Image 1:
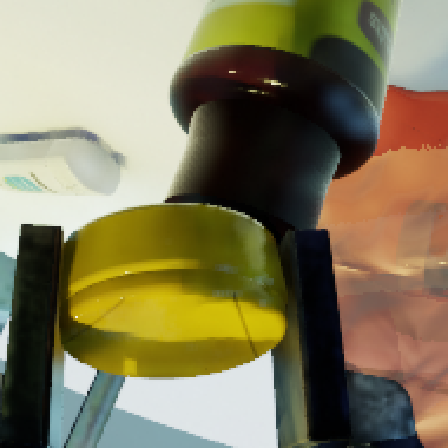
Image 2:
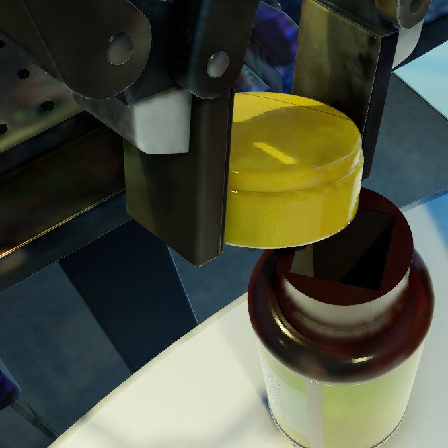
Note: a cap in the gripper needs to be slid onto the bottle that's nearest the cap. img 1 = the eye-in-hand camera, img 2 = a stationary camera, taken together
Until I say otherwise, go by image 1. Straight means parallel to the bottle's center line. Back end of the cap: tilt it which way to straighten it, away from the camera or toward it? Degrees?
Away from the camera, 17°

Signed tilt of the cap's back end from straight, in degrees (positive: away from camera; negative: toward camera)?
-17°

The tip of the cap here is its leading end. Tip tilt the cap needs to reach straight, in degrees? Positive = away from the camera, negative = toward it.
-17°

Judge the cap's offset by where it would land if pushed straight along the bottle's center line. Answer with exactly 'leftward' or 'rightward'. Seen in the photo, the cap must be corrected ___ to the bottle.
rightward

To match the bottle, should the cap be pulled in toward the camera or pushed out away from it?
Pushed out

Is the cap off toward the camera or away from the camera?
toward the camera

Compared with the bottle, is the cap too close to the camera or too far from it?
Too close

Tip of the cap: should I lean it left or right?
Right.

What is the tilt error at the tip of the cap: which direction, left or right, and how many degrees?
Left, 21°
